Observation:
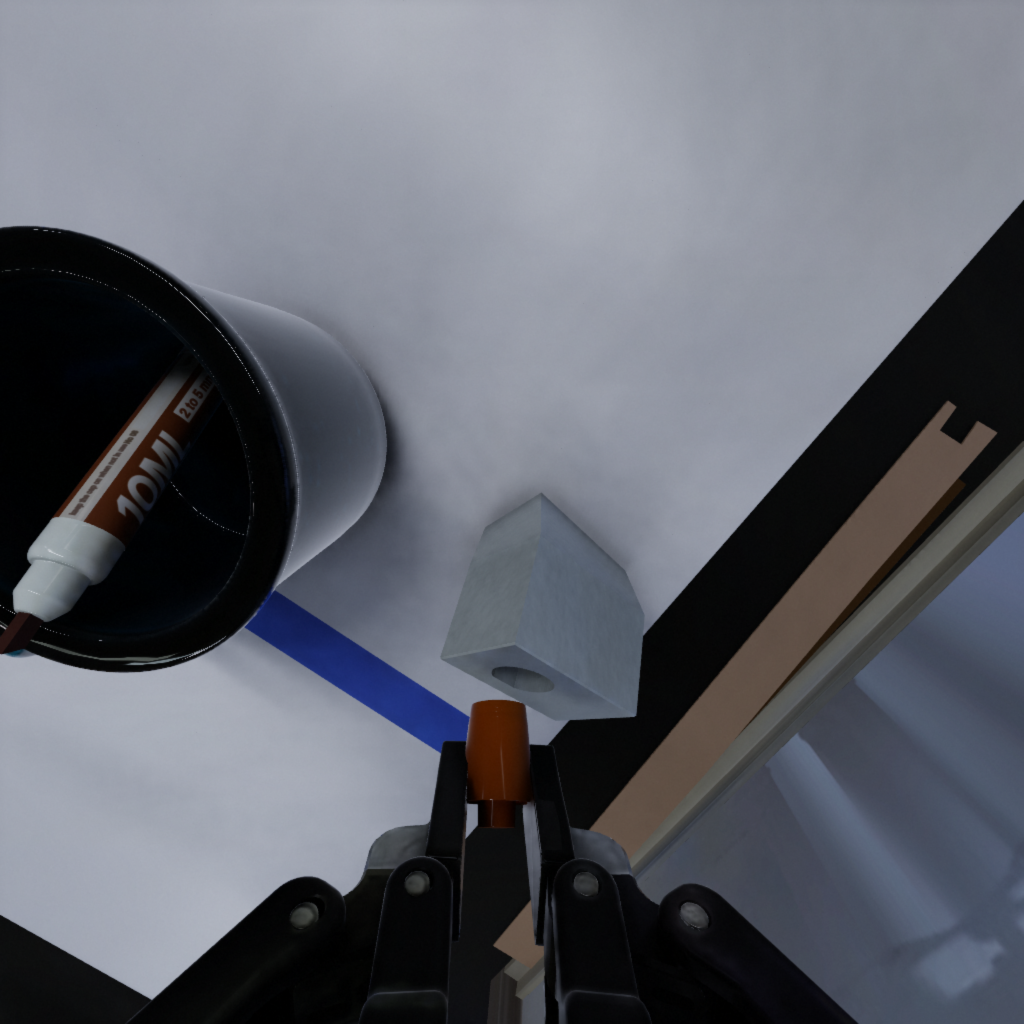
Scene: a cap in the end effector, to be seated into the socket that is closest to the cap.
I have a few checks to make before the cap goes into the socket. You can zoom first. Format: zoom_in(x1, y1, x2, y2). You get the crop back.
zoom_in(320, 560, 620, 860)
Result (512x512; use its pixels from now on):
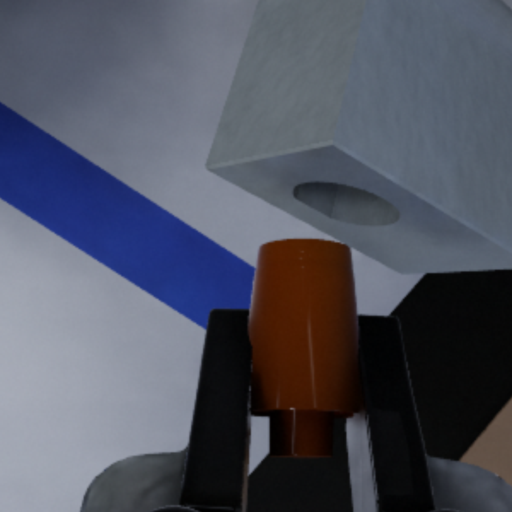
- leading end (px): [304, 249]
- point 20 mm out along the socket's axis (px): [318, 328]
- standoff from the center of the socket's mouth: 10 mm
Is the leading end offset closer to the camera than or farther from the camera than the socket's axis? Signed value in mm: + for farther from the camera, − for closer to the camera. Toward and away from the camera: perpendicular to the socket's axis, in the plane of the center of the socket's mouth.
-4
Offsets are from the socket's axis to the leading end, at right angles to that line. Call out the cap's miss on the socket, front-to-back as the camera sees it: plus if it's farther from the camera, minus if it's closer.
-4 mm
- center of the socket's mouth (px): [345, 204]
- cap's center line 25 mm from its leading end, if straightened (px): [262, 423]
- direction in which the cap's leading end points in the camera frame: [0.01, -0.84, 0.54]
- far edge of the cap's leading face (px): [302, 259]
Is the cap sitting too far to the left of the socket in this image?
Yes
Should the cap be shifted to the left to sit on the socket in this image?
No
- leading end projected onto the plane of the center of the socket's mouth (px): [319, 189]
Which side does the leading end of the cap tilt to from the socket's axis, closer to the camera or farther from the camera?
closer
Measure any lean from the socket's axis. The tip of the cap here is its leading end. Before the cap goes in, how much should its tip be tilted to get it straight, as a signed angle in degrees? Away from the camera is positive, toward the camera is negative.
+3°
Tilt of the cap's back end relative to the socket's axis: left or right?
right
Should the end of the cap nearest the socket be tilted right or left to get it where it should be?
right
